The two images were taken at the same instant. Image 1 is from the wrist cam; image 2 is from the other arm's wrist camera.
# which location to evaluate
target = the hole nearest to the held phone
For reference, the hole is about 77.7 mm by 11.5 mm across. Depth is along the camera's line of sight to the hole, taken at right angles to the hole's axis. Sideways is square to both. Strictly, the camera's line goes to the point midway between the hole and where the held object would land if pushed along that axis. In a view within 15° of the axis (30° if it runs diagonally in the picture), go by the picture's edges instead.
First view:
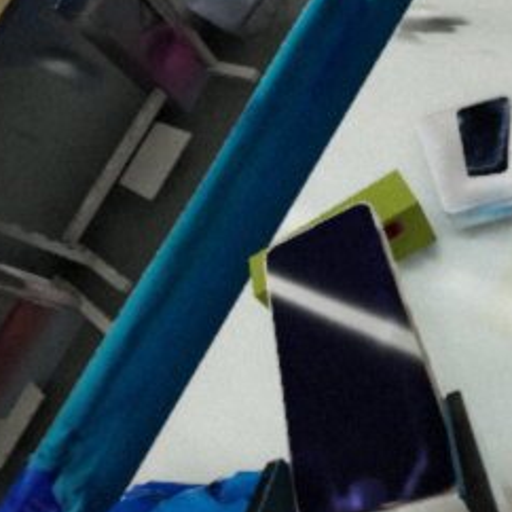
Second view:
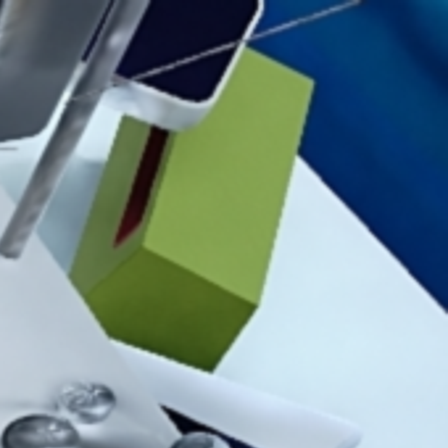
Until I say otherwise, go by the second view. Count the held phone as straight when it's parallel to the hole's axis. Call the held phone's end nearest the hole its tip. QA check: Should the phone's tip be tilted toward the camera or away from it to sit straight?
The tip should be tilted 10.0° away from the camera.
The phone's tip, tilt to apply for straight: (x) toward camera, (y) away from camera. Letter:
y
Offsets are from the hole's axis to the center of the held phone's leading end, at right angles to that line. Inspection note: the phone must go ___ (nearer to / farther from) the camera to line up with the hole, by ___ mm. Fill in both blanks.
Farther from, 15 mm
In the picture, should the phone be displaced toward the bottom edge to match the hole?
Yes
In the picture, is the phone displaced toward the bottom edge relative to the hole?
No
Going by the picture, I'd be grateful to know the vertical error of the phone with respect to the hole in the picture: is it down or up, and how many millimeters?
Up, 35 mm
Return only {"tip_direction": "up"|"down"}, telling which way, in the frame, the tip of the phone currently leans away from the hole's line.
{"tip_direction": "up"}
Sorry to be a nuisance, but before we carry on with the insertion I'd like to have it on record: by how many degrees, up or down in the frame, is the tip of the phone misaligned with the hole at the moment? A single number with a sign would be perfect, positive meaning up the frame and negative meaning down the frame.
+4.8°
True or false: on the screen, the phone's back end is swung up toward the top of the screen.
False
